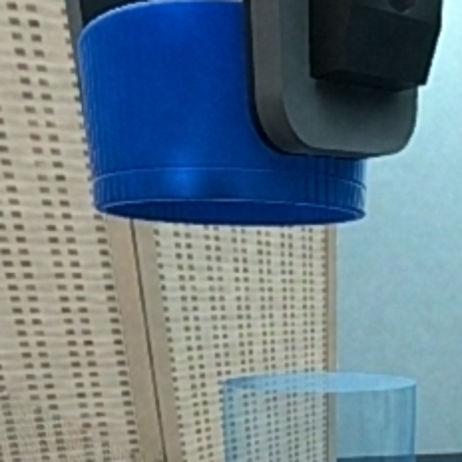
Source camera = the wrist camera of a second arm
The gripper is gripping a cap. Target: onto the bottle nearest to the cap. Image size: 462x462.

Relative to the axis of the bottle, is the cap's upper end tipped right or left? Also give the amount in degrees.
Right, 1°
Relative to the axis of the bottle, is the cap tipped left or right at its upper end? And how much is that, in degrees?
Right, 1°
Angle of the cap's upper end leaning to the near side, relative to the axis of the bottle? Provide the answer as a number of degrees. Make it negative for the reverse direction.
+1
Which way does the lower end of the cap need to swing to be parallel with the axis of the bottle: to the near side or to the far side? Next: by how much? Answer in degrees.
Near side, 1°
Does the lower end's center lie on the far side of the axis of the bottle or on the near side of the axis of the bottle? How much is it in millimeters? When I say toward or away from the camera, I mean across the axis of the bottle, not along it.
Unclear from this view: somewhere between 13.0 mm to the near side and 1.0 mm to the near side. A closer look or another angle would help.
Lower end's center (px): (233, 215)
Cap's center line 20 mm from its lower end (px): (227, 51)
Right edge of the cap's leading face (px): (365, 217)
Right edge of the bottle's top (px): (416, 378)
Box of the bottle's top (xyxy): [222, 370, 417, 392]
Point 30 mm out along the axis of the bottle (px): (318, 178)
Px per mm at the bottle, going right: 5.7
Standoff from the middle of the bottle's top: 24.6 mm
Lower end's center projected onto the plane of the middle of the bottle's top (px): (241, 383)
